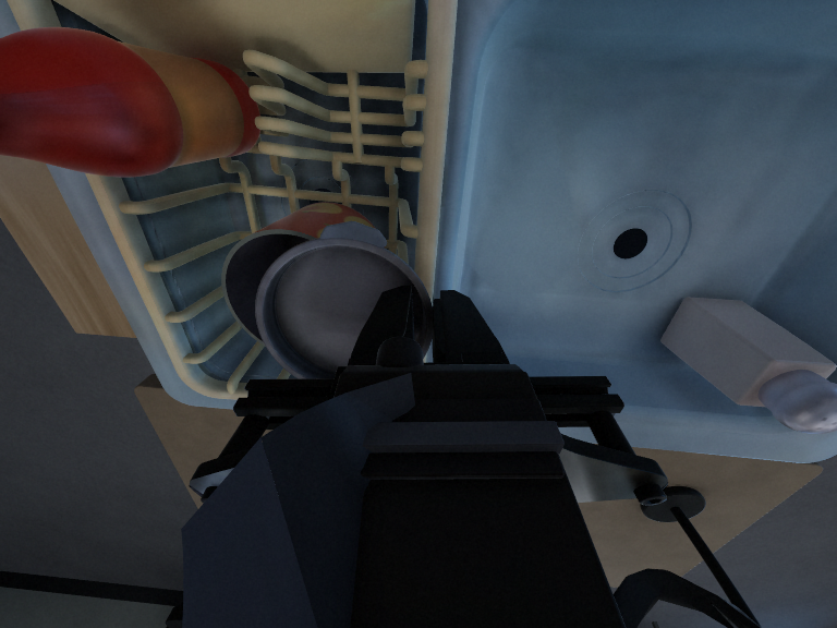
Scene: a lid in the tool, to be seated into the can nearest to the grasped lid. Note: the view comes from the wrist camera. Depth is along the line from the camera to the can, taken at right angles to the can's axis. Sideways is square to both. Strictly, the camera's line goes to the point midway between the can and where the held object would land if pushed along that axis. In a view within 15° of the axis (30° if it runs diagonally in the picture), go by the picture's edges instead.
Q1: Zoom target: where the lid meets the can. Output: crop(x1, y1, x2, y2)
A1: crop(140, 80, 600, 540)
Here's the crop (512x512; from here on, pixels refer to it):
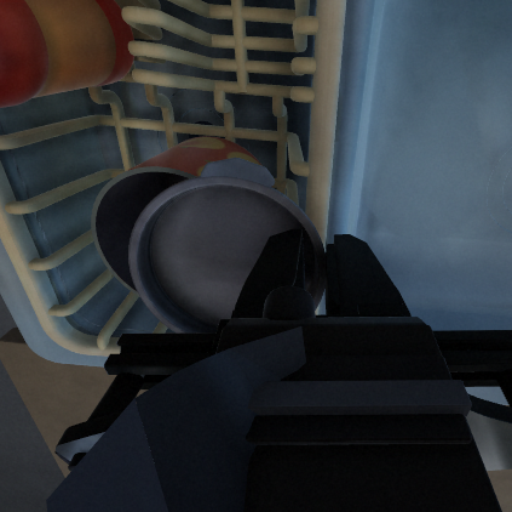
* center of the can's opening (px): [174, 248]
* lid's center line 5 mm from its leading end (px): [231, 269]

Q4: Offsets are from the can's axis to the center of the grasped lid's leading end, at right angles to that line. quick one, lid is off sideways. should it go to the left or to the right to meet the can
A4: to the left

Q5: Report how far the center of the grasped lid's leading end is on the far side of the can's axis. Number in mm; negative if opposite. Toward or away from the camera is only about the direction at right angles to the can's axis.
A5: -16

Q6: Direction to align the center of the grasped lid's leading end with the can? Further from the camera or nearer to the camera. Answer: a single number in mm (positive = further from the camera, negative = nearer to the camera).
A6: 16

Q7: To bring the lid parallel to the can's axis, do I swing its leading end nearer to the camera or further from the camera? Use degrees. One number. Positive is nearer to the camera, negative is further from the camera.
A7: 7.2

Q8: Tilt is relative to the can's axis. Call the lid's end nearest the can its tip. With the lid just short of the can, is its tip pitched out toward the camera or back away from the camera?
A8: Back away from the camera

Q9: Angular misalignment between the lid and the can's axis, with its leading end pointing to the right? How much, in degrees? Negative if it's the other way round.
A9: -1.7
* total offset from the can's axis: 26 mm
